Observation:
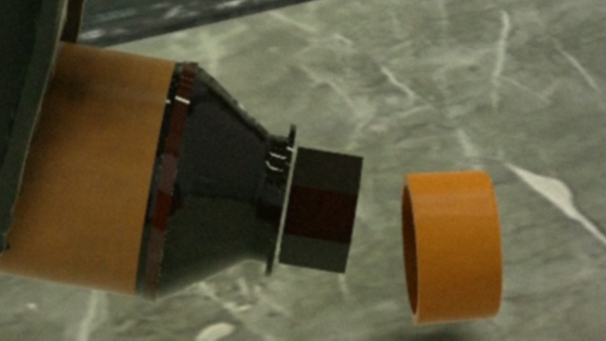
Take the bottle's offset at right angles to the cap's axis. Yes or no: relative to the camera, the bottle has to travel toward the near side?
No

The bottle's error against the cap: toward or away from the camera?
Toward

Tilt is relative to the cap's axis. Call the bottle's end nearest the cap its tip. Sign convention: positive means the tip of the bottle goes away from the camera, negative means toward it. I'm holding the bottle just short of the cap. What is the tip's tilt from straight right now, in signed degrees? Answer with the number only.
-2

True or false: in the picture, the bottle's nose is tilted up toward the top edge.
False

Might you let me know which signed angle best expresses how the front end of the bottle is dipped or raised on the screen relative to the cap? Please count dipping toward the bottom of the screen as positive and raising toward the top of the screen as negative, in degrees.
+14°

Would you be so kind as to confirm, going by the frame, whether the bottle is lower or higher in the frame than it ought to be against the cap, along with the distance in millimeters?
Higher, 7.3 mm
